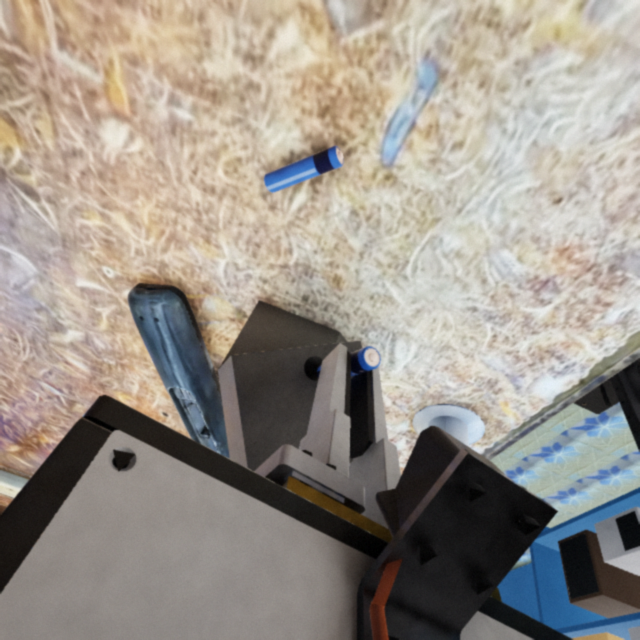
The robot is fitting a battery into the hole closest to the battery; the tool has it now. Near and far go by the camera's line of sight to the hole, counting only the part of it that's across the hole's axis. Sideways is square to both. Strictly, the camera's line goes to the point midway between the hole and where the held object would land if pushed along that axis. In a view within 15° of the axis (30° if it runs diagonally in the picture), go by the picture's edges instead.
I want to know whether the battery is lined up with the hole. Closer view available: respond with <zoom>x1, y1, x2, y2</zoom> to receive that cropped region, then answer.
<zoom>280, 320, 380, 420</zoom>
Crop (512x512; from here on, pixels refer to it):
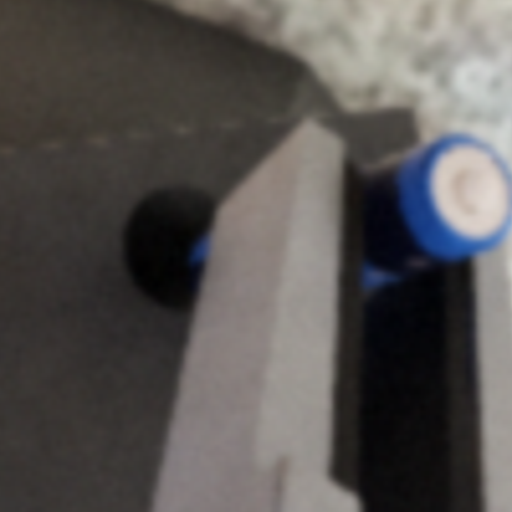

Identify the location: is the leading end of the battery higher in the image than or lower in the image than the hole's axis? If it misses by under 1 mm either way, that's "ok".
Lower

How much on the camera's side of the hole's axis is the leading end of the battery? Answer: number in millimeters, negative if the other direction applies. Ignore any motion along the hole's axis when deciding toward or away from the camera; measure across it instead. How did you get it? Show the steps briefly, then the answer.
Leading end at x=229, y=278, hole at x=182, y=248
Gap along the axis ≈ 4.1 mm
Pushed straight in, it lands at x=212, y=285
Its miss has a component of 10.8 px further from the camera
Scale that way ≈ 8.78 px/mm
Offset = 10.8 / 8.78 = 1.2 mm
Final answer: -1.2

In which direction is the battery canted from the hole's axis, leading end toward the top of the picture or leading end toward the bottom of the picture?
Up

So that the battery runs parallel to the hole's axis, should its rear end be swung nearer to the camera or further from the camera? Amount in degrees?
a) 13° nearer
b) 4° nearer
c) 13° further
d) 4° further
b
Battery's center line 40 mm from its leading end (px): x=459, y=195
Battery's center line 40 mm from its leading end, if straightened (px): x=423, y=189
